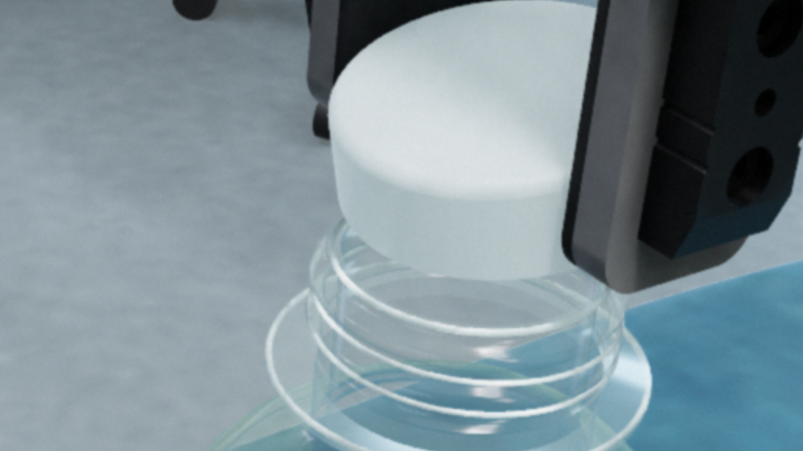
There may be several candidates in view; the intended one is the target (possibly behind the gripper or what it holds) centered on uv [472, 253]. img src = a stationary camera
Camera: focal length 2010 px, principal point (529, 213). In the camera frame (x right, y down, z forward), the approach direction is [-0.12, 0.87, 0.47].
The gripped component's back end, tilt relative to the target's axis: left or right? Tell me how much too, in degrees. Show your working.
Bottom at (512, 173)
10 mm back along its center line: (505, 98)
If it were straight, that would be at (522, 92)
The difference has a component of 16.7 px left
At about 9.2 px/mm, that's 16.7 / 9.2 = 1.8 mm
Its back end leans asin(1.8 / 10) = 10° that way, so its bottom points right
So: 10 degrees left
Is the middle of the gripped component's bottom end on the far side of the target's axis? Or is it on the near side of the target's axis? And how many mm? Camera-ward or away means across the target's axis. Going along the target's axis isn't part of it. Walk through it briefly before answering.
Bottom at (512, 173), target at (472, 253)
Gap along the axis ≈ 7.8 mm
Pushed straight on, it lands at (504, 233)
Its miss has a component of 23.6 px to the far side
Scale that way ≈ 4.36 px/mm
Offset = 23.6 / 4.36 = 5.4 mm
So: 5.4 mm to the far side
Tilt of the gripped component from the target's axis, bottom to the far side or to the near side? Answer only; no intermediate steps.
far side
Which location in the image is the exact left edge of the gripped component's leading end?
(339, 178)
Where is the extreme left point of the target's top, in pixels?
(326, 235)
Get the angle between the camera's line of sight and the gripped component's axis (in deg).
55
